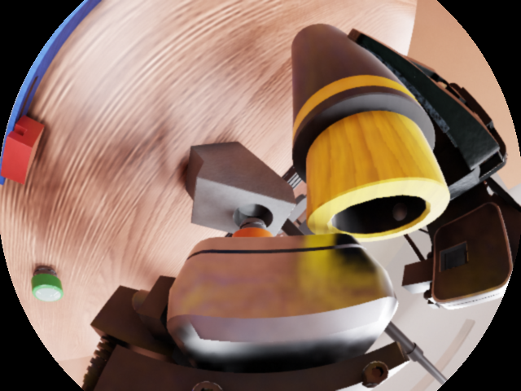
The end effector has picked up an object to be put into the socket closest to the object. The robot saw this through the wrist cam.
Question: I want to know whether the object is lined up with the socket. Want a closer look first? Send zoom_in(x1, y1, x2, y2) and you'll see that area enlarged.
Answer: zoom_in(200, 170, 300, 270)
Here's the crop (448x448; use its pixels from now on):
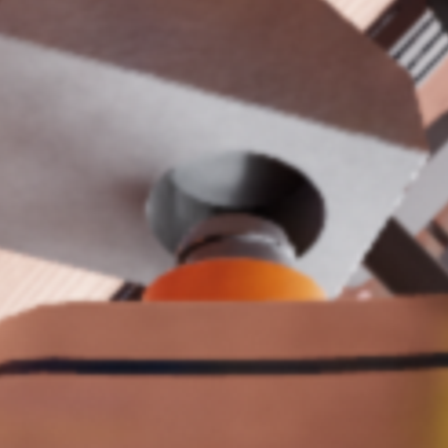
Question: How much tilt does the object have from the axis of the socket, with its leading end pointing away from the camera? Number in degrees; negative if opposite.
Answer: -8
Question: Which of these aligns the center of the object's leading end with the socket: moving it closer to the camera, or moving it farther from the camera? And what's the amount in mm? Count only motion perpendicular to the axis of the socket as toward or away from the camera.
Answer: 0 mm
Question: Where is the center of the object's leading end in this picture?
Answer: (236, 241)
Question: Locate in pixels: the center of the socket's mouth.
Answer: (236, 217)
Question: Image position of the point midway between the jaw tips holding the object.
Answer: (232, 334)
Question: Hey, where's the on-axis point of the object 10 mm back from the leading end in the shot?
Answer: (235, 289)
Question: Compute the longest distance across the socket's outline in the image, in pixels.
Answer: 179 px
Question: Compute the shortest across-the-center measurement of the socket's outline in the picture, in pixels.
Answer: 124 px
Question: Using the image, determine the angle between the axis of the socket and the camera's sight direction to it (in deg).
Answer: 47 degrees
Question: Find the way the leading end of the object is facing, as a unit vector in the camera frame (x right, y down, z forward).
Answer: [-0.01, -0.74, 0.67]
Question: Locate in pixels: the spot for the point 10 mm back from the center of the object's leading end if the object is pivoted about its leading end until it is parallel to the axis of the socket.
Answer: (234, 284)
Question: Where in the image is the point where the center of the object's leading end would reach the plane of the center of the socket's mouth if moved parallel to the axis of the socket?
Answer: (236, 218)
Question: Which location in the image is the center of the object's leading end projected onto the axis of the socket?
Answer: (235, 240)
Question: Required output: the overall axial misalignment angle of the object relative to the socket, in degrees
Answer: 8 degrees
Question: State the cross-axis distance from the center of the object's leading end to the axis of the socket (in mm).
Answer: 0 mm
